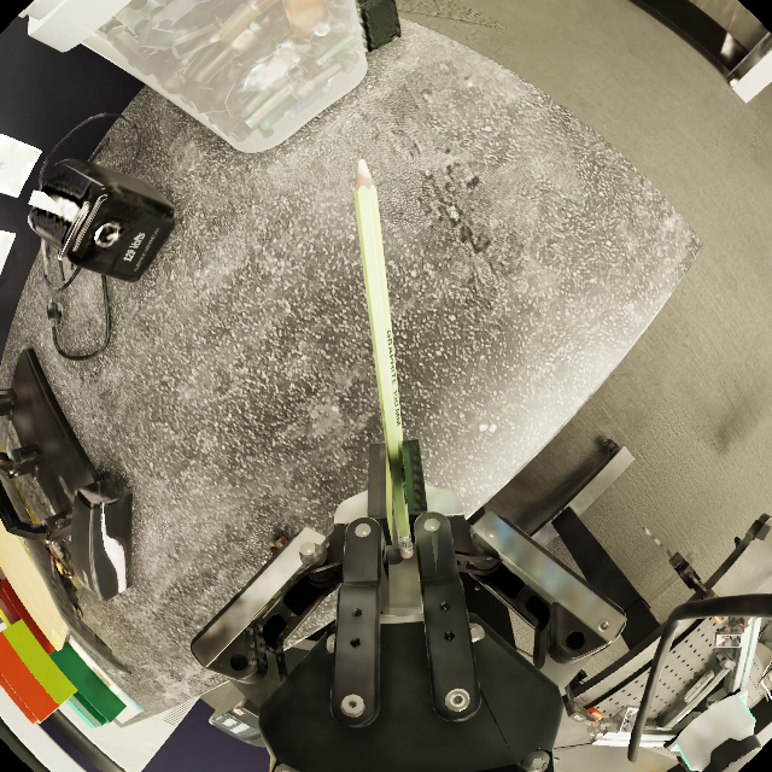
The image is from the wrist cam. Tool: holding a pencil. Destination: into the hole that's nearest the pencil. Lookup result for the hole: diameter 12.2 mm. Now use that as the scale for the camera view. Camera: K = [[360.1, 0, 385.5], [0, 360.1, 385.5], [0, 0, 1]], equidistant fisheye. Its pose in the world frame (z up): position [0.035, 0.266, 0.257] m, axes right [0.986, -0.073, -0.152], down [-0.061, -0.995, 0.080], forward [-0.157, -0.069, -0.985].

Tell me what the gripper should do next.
Tilt the pencil's back end 4° left, pivoting on its leading end. Move the pencil 7.2 mm left and 2.7 mm farther from the camera. Then push it straight in.

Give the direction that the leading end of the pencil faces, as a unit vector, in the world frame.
[-0.02, -0.93, -0.37]

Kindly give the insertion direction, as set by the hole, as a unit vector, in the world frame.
[0.04, -0.92, -0.38]

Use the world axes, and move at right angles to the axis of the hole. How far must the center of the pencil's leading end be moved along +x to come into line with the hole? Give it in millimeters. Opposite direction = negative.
-7.7

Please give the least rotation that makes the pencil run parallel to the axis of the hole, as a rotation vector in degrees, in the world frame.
[1, -1, 3]

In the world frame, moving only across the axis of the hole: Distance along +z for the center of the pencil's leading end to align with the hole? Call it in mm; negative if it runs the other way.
-0.8
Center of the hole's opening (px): (394, 556)
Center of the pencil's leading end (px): (406, 553)
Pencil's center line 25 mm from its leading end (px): (403, 524)
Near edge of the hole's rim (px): (395, 564)
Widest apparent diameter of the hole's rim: 22 px
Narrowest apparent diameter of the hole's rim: 17 px
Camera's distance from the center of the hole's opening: 21.0 cm
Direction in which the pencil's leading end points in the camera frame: [0.10, 0.90, 0.43]
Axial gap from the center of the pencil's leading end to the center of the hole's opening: 3.1 mm
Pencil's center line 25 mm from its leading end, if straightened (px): (400, 525)
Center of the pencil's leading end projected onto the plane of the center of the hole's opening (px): (407, 557)
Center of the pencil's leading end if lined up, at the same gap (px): (393, 553)
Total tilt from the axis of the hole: 4°
